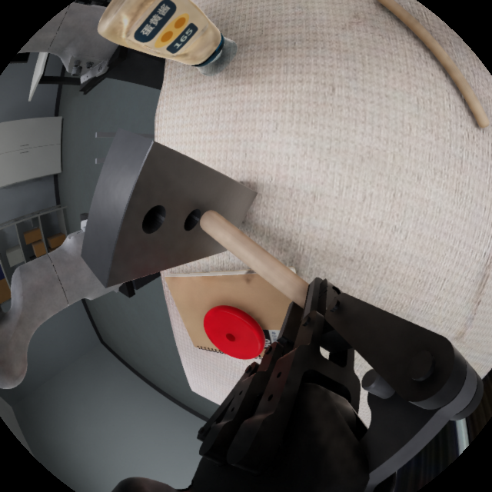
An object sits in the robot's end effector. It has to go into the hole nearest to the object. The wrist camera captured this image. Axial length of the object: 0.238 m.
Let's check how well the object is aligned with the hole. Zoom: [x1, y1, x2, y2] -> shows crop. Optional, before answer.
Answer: [180, 170, 300, 290]
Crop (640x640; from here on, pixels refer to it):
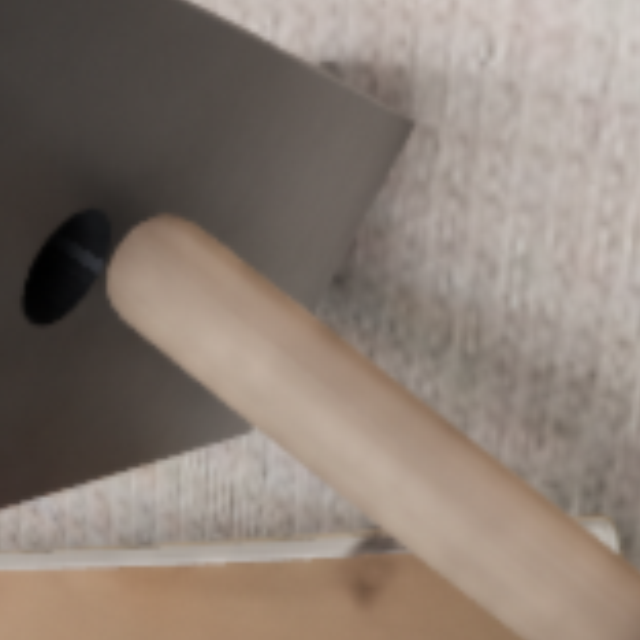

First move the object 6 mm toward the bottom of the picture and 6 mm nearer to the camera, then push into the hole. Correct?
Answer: Not yet. Swing the object's back end 5° toward the top of the picture and 5° nearer to the camera, pivoting on its leading end. Then make that move, and push it straight in.

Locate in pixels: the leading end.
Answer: (131, 249)

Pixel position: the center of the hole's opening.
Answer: (67, 268)

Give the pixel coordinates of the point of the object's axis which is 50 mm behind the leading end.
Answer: (449, 491)

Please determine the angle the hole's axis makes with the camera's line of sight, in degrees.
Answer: 61°

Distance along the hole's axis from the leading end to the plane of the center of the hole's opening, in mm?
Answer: 3 mm

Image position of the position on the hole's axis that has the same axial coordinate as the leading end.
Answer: (86, 280)

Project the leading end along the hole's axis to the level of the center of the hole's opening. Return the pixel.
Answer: (113, 238)
